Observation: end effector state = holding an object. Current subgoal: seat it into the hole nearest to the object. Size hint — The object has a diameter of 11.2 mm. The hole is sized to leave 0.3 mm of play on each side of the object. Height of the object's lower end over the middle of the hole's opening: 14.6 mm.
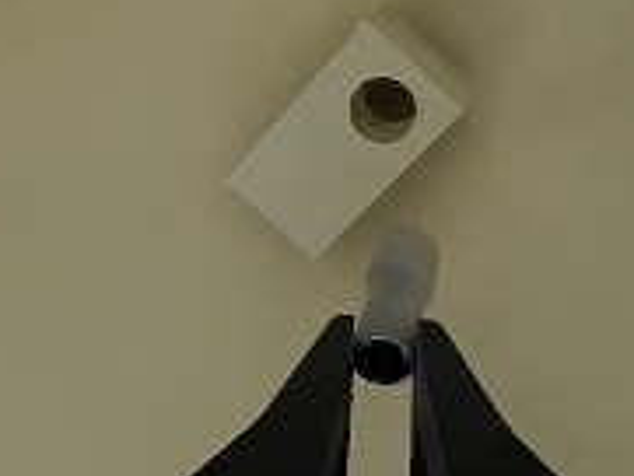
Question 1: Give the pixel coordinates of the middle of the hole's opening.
[382, 110]

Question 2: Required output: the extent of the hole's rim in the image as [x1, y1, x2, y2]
[348, 76, 416, 143]

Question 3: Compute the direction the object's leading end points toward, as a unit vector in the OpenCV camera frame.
[0.20, -0.57, 0.80]

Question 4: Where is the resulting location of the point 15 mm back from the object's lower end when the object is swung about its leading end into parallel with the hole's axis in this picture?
[395, 294]

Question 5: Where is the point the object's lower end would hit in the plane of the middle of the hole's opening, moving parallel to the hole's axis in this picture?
[415, 220]

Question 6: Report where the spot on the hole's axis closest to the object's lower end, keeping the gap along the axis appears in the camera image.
[369, 132]

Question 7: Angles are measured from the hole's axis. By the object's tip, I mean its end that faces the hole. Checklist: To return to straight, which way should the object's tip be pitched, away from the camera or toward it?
The tip should be pitched 14° away from the camera.

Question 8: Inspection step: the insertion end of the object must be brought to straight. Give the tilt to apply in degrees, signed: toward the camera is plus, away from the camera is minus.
-14°

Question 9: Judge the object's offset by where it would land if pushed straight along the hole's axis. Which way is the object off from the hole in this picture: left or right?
right

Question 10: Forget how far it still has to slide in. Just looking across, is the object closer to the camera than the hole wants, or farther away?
farther away
